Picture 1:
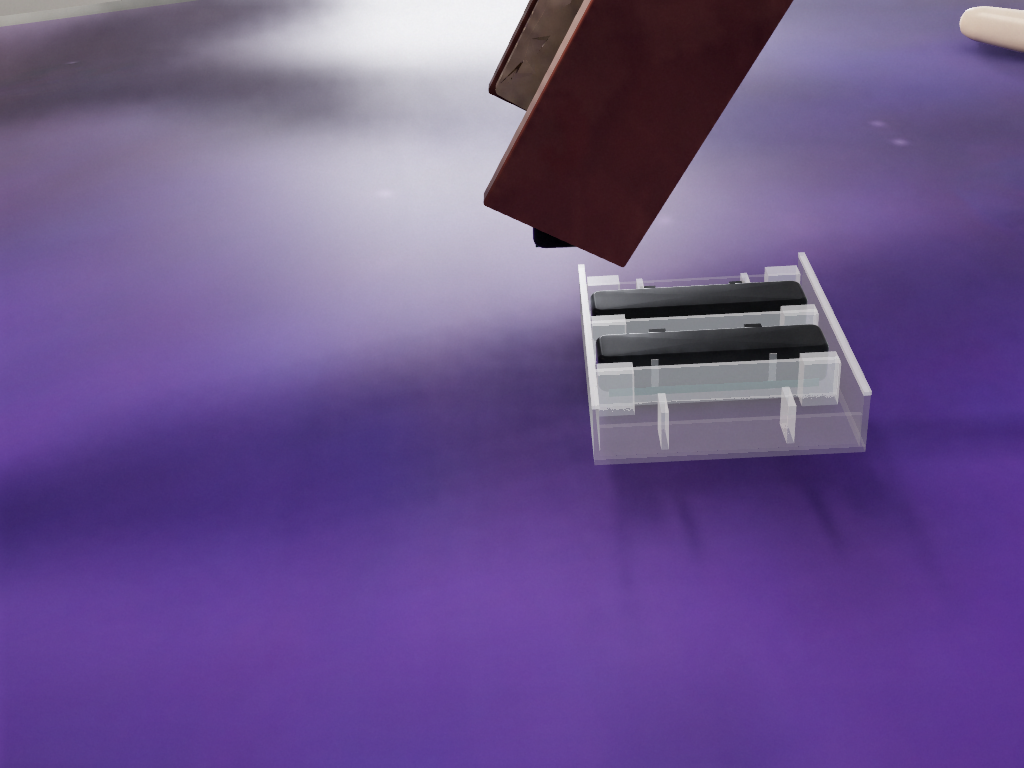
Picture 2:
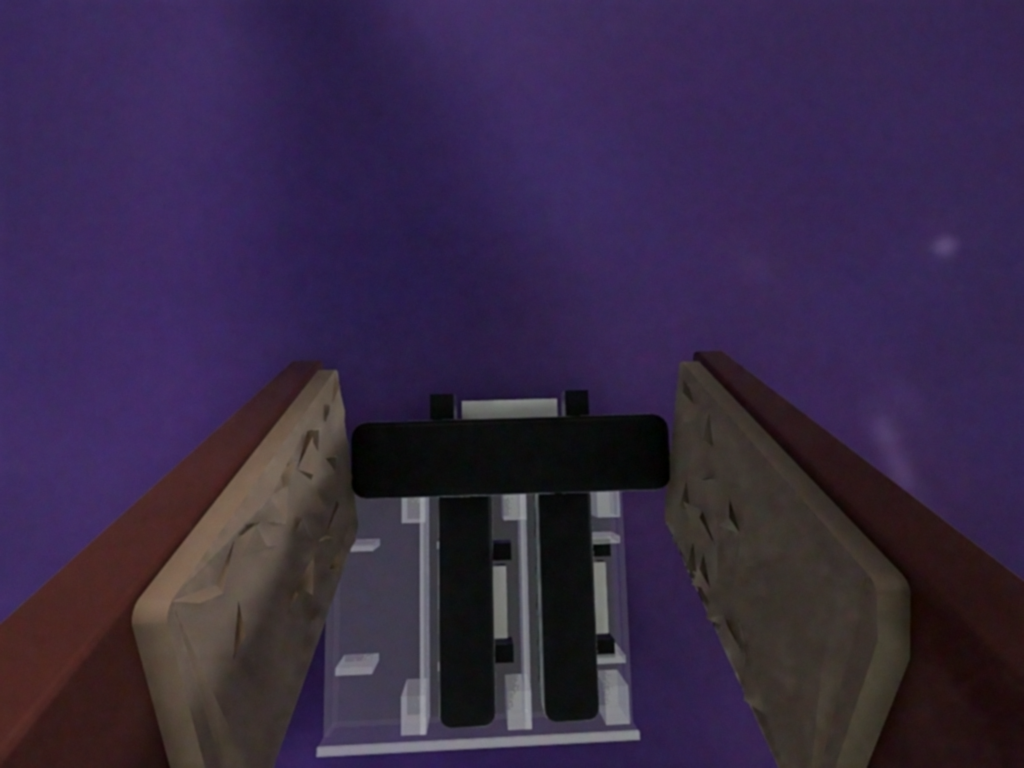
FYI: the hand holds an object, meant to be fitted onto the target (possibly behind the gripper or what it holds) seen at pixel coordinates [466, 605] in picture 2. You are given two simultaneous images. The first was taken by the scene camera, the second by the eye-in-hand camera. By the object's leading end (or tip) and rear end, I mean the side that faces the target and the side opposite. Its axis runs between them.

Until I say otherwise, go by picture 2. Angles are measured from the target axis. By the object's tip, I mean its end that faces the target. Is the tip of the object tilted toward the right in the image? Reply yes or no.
yes

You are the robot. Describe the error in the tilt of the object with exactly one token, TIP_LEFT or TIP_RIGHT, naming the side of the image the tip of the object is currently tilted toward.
TIP_RIGHT

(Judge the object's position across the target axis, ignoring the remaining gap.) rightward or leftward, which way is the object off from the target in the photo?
rightward

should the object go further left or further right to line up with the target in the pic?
further left

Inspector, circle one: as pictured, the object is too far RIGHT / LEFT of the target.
Right

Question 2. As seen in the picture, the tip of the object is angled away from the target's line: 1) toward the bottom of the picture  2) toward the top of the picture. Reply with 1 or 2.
2

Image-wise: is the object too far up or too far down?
Too far up
